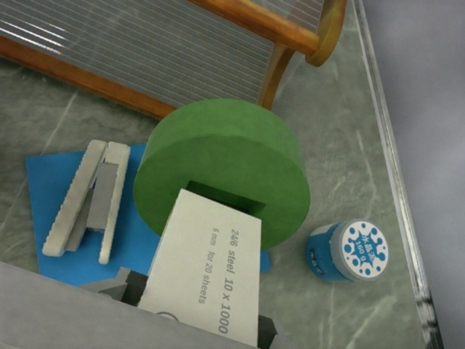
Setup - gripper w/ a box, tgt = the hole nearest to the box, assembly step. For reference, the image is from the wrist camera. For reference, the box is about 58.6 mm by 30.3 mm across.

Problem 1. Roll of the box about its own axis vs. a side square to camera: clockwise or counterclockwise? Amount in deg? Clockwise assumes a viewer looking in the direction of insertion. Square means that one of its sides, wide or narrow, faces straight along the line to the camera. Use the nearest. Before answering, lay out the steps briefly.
Across its leading end, its midline runs from (174, 204) to (252, 234)
Square to the camera, that would run from (172, 211) to (255, 227)
So it's rolled about 13° clockwise
Answer: 13° clockwise
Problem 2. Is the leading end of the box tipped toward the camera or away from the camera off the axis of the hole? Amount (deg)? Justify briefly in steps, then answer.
If it were straight, the box would be seen about 50° from end-on
It's seen about 41° from end-on
Its tail end leans 50 - 41 = 9° toward the camera, so its leading end points away from the camera
Answer: 9° away
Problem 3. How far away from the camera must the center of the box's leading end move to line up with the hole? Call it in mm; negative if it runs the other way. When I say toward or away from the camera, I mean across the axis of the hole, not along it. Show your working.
Leading end at (214, 219), hole at (221, 205)
Gap along the axis ≈ 19.6 mm
Pushed straight in, it lands at (216, 199)
Its miss has a component of 6.4 px toward the camera
Scale that way ≈ 0.92 px/mm
Offset = 6.4 / 0.92 = 7.0 mm
Answer: 7.0
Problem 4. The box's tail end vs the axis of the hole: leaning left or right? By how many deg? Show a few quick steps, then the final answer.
Leading end at (214, 219)
50 mm back along its center line: (202, 276)
If it were straight, that would be at (207, 284)
The difference has a component of 6.0 px left
At about 1.72 px/mm, that's 6.0 / 1.72 = 3.5 mm
Its tail end leans asin(3.5 / 50) = 4° that way, so its leading end points right
Answer: 4° left
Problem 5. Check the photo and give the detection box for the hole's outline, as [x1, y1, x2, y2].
[176, 179, 266, 228]
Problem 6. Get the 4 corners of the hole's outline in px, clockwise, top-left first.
(189, 179), (266, 204), (249, 228), (176, 207)
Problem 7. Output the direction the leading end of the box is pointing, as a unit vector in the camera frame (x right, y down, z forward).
[0.09, -0.54, 0.83]
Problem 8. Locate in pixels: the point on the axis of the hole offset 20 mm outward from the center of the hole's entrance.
(219, 226)
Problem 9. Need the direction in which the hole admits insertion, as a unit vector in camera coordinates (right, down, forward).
[0.03, -0.67, 0.74]
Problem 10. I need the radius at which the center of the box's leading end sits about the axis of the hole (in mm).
8.2
